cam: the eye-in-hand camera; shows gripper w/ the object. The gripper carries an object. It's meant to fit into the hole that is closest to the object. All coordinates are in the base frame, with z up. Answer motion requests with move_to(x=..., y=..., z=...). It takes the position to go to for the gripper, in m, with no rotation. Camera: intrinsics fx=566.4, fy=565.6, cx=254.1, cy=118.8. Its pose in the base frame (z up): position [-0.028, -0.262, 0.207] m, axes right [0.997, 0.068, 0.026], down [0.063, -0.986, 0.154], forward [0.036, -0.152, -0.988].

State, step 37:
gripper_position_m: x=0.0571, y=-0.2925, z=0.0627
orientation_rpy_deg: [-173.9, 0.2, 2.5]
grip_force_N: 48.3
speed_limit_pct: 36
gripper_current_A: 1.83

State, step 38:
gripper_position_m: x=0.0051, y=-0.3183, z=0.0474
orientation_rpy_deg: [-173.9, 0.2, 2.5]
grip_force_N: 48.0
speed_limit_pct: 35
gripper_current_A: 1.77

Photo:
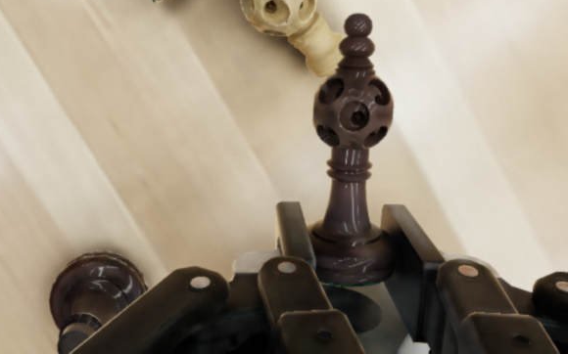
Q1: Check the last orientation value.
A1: [-173.9, 0.2, 2.5]
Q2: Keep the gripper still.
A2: move_to(x=0.0051, y=-0.3183, z=0.0474)
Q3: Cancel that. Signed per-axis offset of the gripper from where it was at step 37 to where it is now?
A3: x=-0.0520, y=-0.0258, z=-0.0153
